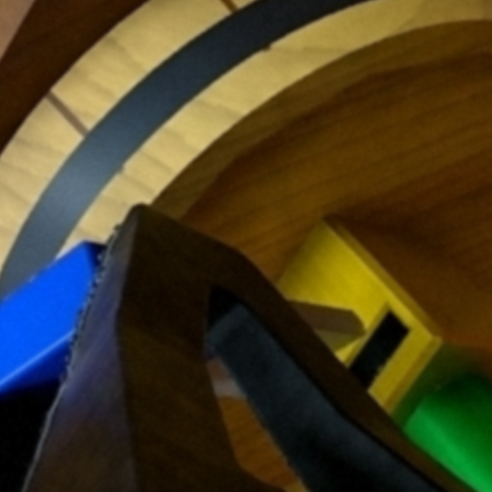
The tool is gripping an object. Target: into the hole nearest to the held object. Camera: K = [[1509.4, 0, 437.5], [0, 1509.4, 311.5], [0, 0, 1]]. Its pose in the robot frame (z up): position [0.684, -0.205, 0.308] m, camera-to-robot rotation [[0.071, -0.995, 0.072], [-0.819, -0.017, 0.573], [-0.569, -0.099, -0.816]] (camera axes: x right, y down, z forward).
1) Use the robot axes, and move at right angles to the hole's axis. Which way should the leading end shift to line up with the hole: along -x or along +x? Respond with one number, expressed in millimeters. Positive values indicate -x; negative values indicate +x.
1.4
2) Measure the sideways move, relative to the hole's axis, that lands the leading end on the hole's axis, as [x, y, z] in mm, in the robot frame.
[-1.4, 4.6, 0.0]
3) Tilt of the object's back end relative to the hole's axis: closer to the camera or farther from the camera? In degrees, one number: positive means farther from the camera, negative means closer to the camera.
0
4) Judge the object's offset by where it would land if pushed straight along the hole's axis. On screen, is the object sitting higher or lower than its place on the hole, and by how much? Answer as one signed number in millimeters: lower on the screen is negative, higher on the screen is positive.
+1.7 mm
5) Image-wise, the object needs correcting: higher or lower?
Lower
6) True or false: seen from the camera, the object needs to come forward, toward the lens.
False
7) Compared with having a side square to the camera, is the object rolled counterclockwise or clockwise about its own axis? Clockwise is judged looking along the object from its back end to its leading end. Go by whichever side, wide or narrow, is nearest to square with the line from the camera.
Counterclockwise
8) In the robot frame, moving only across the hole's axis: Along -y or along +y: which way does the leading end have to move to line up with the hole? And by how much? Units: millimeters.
+y, 4.6 mm
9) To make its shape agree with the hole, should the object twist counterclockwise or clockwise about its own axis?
Counterclockwise
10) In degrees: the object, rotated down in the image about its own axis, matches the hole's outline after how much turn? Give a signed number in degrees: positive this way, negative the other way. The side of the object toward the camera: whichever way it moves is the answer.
-23
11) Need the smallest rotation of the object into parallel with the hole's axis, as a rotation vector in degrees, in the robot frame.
[0, 0, 0]
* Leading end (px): (317, 357)
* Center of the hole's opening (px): (357, 373)
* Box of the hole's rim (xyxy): [308, 306, 408, 439]
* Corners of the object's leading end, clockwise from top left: (266, 377), (364, 316), (371, 335), (272, 396)
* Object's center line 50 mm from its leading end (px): (36, 321)
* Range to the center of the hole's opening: 22.5 cm
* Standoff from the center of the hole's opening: 15.2 mm
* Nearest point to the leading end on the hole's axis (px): (291, 366)
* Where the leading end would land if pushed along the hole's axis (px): (382, 364)
